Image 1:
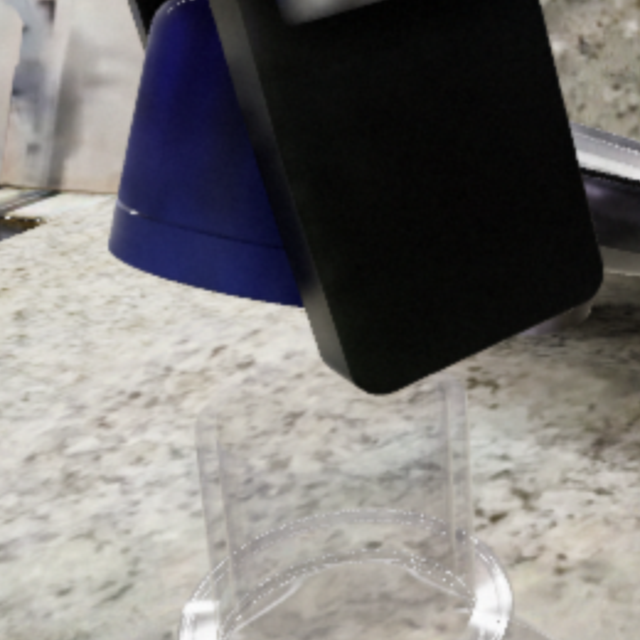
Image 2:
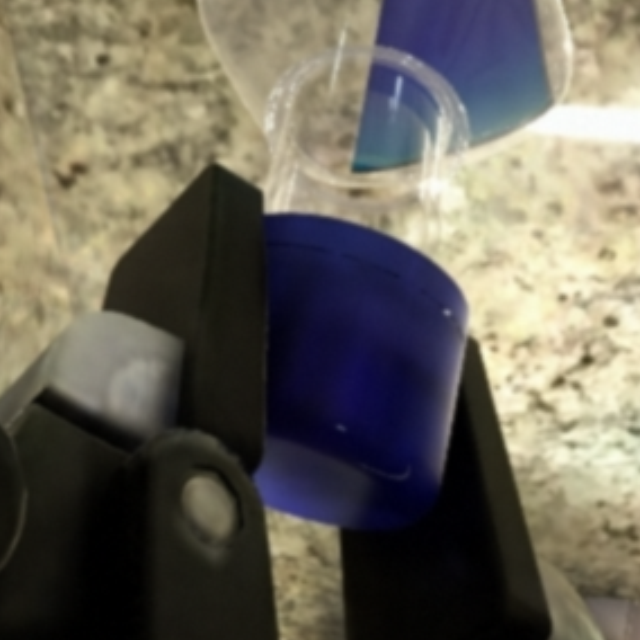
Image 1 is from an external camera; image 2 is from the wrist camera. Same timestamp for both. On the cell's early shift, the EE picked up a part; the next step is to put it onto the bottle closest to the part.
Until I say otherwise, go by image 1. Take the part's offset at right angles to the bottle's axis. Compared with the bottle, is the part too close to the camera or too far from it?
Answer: Too close

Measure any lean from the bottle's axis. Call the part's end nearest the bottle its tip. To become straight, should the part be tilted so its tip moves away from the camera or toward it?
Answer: It should be tilted so its tip moves away from the camera.

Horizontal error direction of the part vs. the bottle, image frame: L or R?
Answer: L

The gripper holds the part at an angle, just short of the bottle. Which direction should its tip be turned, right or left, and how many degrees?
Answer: Right, 15 degrees

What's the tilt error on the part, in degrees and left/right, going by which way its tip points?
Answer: 15° left

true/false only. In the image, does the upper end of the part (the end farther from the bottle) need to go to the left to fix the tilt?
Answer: true
